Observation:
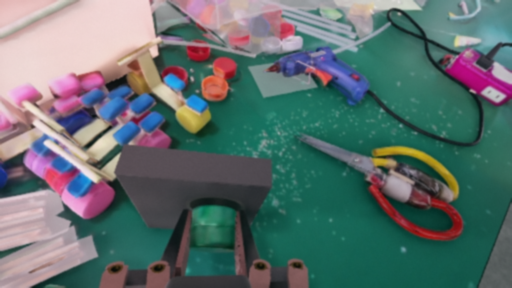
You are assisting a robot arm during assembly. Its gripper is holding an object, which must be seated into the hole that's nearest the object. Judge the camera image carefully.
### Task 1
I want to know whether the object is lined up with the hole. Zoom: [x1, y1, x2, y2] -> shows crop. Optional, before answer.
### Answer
[160, 160, 280, 280]
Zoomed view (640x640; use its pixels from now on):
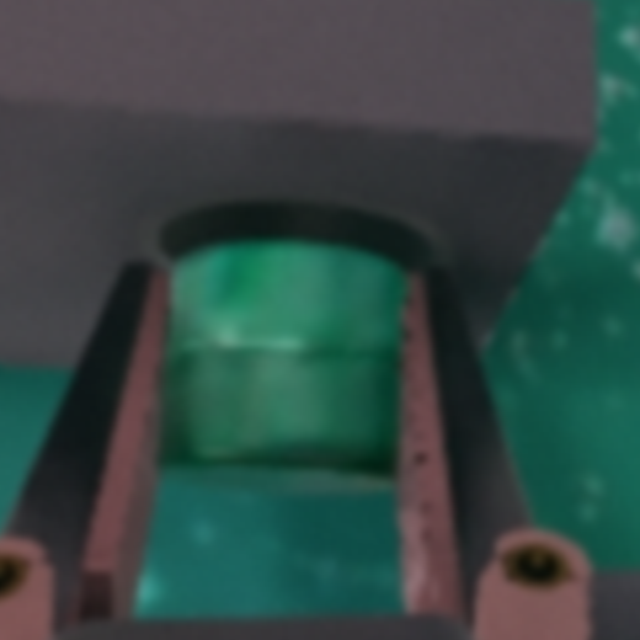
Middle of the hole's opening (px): (298, 251)
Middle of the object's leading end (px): (293, 269)
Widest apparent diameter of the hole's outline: 279 px
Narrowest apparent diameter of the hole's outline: 93 px
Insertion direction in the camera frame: [0.02, -0.83, 0.55]
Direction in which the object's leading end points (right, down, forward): [0.02, -0.87, 0.49]
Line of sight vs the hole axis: 71°
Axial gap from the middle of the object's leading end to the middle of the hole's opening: 2.6 mm
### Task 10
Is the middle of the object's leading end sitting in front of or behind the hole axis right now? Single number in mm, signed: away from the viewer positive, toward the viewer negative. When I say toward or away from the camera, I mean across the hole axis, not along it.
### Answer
0.0
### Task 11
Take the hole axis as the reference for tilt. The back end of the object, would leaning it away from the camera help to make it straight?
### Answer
No
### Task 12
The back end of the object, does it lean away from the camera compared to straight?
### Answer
Yes
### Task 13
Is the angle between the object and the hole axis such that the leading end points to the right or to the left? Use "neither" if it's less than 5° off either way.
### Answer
neither
